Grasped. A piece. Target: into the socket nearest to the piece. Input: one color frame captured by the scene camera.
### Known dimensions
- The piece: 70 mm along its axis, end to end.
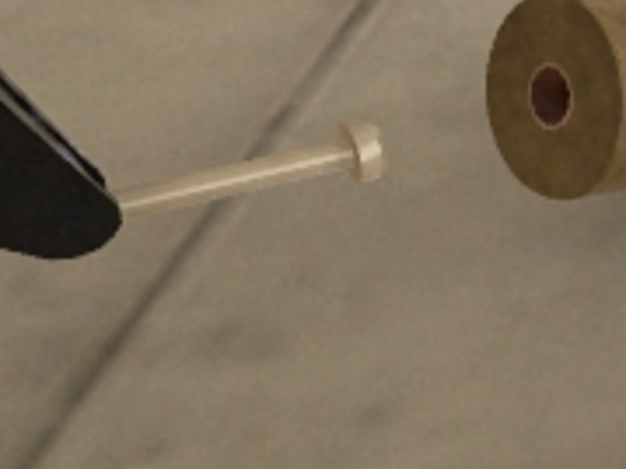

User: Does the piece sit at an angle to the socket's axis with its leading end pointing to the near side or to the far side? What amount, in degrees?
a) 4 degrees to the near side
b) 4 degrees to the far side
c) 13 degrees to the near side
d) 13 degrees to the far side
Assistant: c
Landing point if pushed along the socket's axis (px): (525, 135)
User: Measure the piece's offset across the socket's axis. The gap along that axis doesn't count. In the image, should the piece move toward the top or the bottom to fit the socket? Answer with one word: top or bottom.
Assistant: top
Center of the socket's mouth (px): (550, 96)
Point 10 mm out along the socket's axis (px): (490, 98)
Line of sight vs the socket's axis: 52 degrees
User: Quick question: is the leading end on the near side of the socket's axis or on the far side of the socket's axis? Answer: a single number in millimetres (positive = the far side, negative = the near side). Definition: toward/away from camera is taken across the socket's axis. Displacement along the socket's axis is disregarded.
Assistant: 6
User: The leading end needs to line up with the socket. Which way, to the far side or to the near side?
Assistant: Near side
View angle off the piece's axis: 74 degrees
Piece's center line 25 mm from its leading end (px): (148, 198)
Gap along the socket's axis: 23 mm
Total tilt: 16 degrees
